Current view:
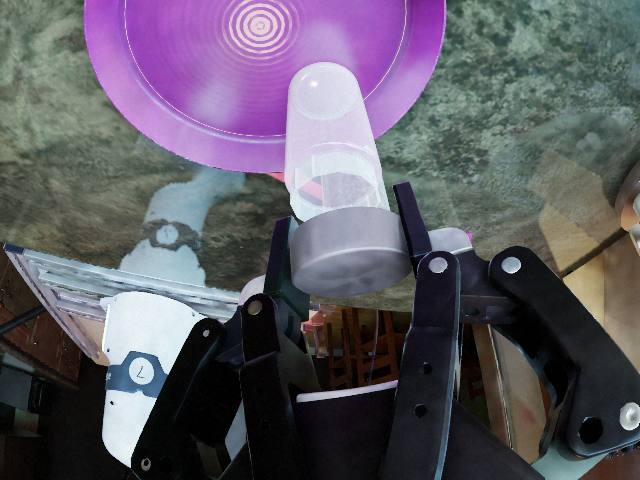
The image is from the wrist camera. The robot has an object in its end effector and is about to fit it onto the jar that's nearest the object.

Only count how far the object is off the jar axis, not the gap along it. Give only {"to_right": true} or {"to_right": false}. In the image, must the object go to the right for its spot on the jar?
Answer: {"to_right": false}

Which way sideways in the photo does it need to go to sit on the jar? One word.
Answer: left

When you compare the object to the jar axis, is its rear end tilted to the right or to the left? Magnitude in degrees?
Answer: 2 degrees right

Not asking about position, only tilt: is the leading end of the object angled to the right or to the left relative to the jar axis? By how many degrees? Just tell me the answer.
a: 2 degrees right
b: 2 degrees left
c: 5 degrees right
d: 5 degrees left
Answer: b

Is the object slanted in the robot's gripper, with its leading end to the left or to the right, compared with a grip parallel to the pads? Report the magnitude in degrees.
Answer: 0 degrees

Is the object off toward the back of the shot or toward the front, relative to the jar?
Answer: Toward the front

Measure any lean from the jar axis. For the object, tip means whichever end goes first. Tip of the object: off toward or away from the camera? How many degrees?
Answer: Toward, 6°
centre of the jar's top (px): (336, 202)
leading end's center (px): (348, 239)
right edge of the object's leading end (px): (405, 231)
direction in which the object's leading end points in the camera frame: [-0.10, -0.88, 0.47]
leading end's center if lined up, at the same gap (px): (340, 243)
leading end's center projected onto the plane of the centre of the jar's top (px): (343, 198)
